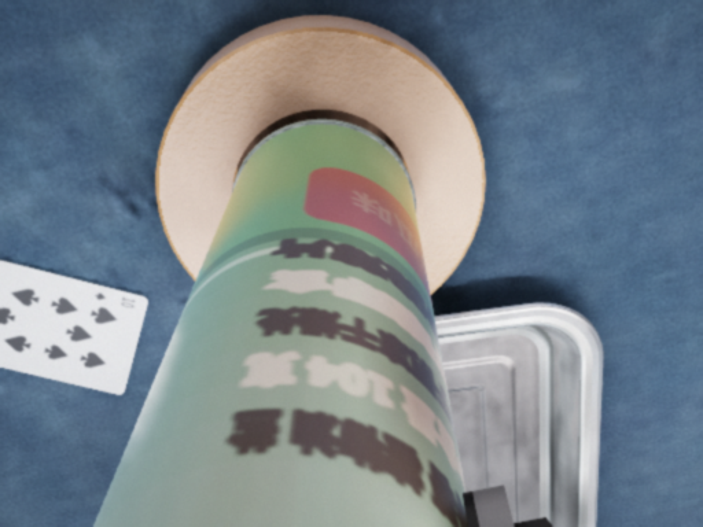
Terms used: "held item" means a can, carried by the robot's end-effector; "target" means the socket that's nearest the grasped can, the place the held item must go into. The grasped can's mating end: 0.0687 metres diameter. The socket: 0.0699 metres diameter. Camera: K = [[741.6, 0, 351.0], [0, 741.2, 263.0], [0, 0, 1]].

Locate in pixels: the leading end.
x=323, y=208
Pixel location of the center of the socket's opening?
x=322, y=197
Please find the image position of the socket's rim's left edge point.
x=232, y=201
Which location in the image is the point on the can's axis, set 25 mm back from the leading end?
x=320, y=236
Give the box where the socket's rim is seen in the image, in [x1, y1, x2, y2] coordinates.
[232, 109, 411, 275]
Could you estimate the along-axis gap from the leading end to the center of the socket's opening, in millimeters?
13.7
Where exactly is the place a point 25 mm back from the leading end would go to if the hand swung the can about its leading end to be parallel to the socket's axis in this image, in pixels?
x=325, y=237
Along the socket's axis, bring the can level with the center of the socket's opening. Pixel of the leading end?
x=323, y=194
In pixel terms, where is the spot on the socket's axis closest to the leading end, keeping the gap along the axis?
x=323, y=211
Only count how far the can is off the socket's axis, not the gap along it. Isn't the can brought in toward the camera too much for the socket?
Yes
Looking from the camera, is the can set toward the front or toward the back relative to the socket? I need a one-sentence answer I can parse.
It is set toward the front.
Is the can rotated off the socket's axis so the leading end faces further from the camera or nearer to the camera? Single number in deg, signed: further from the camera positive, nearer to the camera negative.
1
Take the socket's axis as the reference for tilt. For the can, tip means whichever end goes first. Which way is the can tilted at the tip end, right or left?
Right
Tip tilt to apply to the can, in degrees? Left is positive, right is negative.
+3°
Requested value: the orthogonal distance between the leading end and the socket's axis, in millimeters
1.0
